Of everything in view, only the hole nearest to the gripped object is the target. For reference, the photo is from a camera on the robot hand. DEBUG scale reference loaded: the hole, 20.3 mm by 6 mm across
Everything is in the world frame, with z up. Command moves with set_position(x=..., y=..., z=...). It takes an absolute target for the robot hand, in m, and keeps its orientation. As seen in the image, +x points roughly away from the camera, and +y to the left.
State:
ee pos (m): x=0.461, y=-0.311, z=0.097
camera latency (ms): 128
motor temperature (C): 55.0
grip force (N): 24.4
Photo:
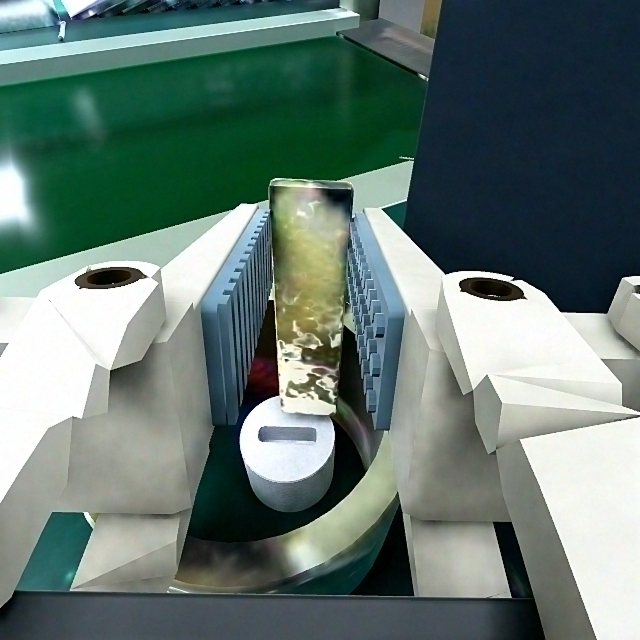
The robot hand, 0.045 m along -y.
set_position(x=0.461, y=-0.356, z=0.097)
